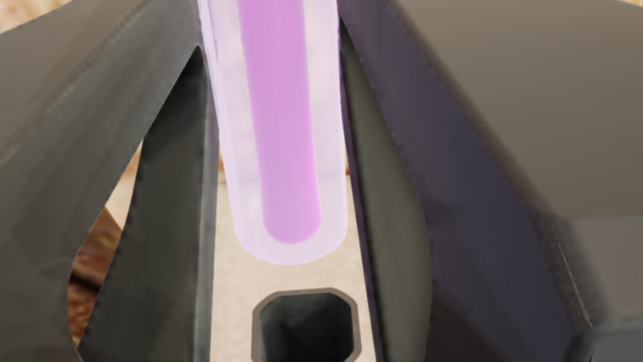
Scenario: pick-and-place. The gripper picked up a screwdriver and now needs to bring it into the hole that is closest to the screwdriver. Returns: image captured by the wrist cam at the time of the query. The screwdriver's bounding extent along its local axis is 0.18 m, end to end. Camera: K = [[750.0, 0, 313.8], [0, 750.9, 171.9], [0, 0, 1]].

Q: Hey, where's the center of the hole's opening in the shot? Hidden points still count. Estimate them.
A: (305, 330)
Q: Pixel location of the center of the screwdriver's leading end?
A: (293, 235)
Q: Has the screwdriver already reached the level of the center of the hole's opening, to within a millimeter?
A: no
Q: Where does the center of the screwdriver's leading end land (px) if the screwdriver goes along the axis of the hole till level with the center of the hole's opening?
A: (307, 352)
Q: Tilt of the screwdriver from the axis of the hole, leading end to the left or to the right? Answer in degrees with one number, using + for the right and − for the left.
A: -0.5
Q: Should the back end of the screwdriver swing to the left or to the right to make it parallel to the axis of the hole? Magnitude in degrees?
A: left, 0.5°
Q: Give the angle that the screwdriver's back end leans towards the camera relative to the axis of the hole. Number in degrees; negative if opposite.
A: -0.6
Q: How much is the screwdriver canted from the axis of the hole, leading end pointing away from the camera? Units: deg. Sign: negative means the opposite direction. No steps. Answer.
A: -0.6
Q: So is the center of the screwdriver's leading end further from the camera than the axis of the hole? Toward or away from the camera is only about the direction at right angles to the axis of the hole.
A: no
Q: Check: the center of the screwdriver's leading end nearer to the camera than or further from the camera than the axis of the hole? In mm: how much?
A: nearer, 4.9 mm
